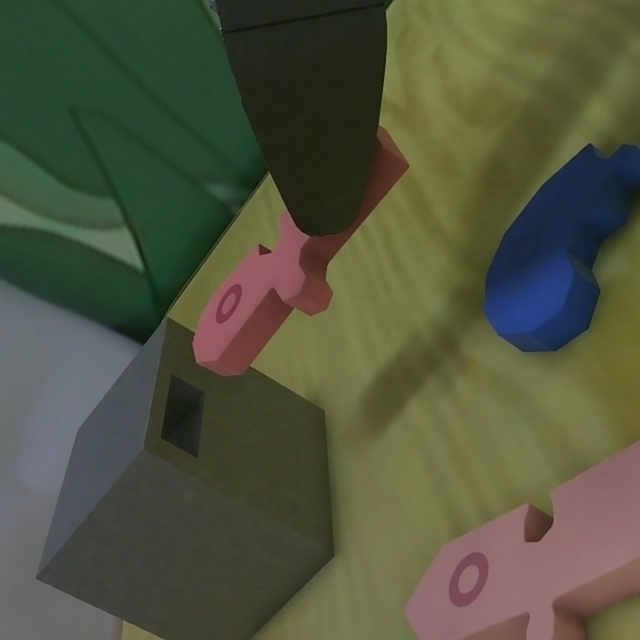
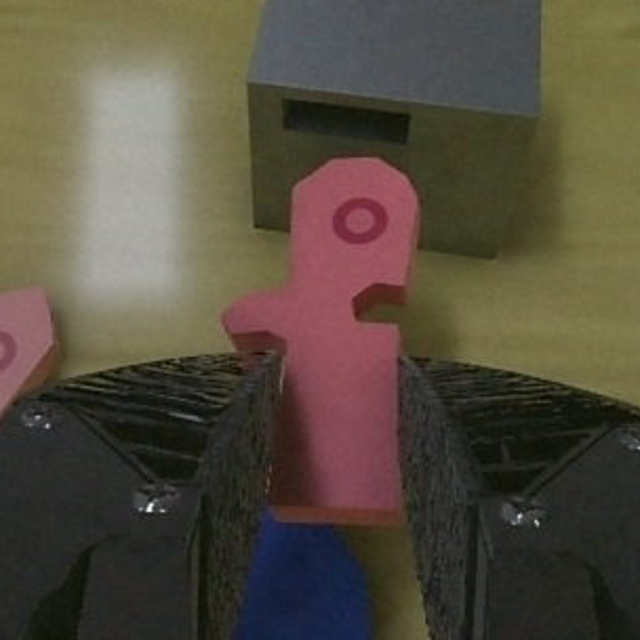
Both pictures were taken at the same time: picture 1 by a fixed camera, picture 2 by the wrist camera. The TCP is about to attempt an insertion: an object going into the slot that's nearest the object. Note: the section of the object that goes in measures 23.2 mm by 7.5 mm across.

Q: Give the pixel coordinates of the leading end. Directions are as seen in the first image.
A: [206, 359]
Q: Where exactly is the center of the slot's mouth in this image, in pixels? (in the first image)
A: [184, 414]
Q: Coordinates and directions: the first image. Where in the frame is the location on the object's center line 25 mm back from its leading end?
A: [270, 280]
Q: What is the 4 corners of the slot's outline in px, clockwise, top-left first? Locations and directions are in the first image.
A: [171, 373], [205, 393], [197, 458], [160, 437]
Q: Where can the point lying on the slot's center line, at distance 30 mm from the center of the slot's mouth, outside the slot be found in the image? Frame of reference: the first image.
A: [258, 325]
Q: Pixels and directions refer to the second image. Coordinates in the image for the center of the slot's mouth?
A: [345, 121]
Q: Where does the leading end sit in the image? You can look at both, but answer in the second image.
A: [358, 168]
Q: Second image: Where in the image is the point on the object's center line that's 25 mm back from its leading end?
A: [349, 283]
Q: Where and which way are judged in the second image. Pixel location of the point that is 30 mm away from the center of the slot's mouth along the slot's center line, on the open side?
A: [324, 247]
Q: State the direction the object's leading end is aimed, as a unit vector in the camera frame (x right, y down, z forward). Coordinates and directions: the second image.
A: [0.07, -0.79, 0.60]
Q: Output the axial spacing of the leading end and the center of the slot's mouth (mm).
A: 13.4 mm
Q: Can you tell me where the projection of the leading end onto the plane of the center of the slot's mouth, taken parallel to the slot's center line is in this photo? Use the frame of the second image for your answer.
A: [366, 115]
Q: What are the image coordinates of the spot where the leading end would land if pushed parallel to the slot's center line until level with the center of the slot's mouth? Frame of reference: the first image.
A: [174, 398]
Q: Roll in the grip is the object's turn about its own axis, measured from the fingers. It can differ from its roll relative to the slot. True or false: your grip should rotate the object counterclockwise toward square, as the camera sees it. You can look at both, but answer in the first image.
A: False
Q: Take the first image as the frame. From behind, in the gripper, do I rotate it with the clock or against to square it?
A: with
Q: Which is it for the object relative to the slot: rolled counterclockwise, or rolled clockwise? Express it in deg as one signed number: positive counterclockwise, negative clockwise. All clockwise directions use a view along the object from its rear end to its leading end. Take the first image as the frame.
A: 9
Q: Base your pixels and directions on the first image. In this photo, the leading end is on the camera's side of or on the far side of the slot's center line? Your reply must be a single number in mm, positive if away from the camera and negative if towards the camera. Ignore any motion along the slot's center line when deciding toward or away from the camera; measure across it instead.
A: 2.9
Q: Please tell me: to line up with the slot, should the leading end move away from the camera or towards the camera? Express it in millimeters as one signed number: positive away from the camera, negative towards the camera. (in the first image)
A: -2.9
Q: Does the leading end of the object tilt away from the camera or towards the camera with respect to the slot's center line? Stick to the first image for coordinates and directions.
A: towards
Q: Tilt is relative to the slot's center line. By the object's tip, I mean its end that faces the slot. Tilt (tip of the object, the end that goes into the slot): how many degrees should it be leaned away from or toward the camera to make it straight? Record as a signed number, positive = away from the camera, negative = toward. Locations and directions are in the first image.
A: 3°
